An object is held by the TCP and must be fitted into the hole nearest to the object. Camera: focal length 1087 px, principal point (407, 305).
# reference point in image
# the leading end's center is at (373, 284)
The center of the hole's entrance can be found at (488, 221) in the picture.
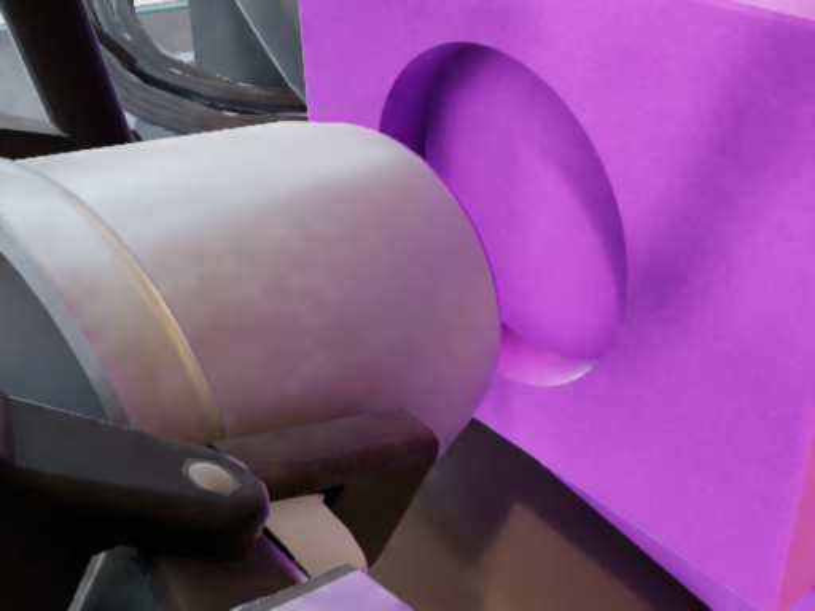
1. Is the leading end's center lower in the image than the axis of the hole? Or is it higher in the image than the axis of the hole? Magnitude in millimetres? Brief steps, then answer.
Leading end at (373, 284), hole at (488, 221)
Gap along the axis ≈ 26.7 mm
Pushed straight in, it lands at (486, 234)
Its miss has a component of 12.2 px toward the bottom of the picture
Scale that way ≈ 5.44 px/mm
Offset = 12.2 / 5.44 = 2.2 mm
Answer: lower, 2.2 mm
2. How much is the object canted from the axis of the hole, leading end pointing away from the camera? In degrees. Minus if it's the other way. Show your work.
If it were straight, the object would be seen about 59° from end-on
It's seen about 49° from end-on
Its back end leans 59 - 49 = 10° nearer to the camera, so its leading end points further from the camera
Answer: 10
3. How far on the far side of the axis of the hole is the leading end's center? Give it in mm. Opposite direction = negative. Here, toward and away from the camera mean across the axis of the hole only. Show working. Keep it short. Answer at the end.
Leading end at (373, 284), hole at (488, 221)
Gap along the axis ≈ 26.7 mm
Pushed straight in, it lands at (486, 234)
Its miss has a component of 6.5 px further from the camera
Scale that way ≈ 3.33 px/mm
Offset = 6.5 / 3.33 = 2.0 mm
Answer: 2.0
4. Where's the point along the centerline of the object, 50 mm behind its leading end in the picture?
(131, 398)
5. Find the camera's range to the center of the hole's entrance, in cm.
20.0 cm
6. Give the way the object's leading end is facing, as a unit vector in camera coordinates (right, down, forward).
[0.66, -0.33, 0.67]
